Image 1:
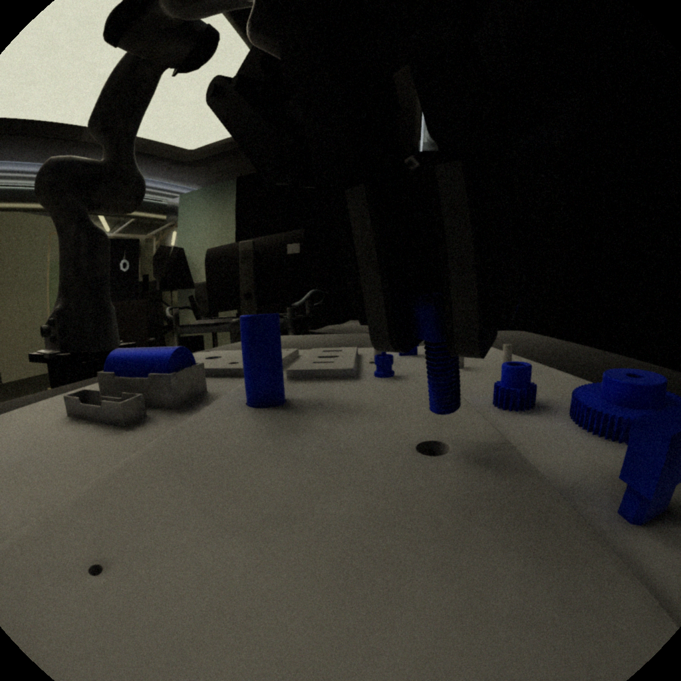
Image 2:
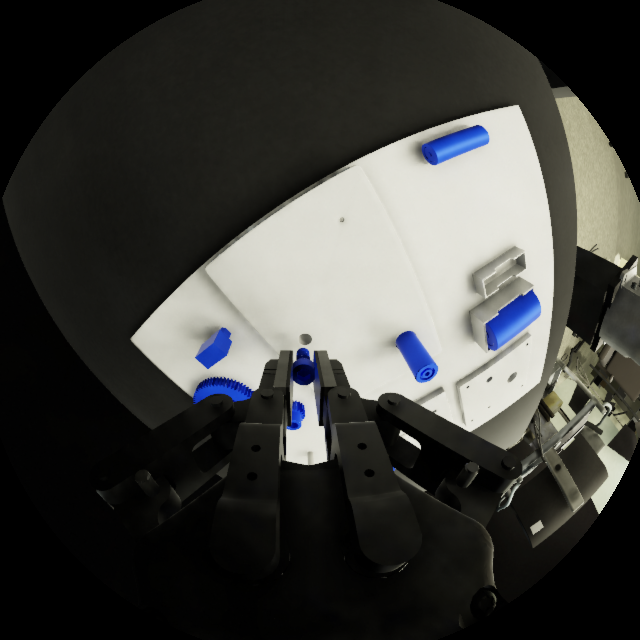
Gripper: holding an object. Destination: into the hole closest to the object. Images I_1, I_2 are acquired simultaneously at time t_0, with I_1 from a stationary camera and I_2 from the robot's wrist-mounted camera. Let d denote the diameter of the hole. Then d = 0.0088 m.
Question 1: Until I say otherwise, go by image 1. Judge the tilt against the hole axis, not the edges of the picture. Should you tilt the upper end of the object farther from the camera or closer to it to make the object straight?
farther

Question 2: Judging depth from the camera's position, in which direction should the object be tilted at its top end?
Away from the camera's position

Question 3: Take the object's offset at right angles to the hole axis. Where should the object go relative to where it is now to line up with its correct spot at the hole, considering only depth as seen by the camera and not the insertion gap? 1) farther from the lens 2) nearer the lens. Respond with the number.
2

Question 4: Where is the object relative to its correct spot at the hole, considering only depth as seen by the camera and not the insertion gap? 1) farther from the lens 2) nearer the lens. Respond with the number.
1

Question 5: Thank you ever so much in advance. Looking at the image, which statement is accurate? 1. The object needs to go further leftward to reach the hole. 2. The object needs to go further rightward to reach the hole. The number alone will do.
1

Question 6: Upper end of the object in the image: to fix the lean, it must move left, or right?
right

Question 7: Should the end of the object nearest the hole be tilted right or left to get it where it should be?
left
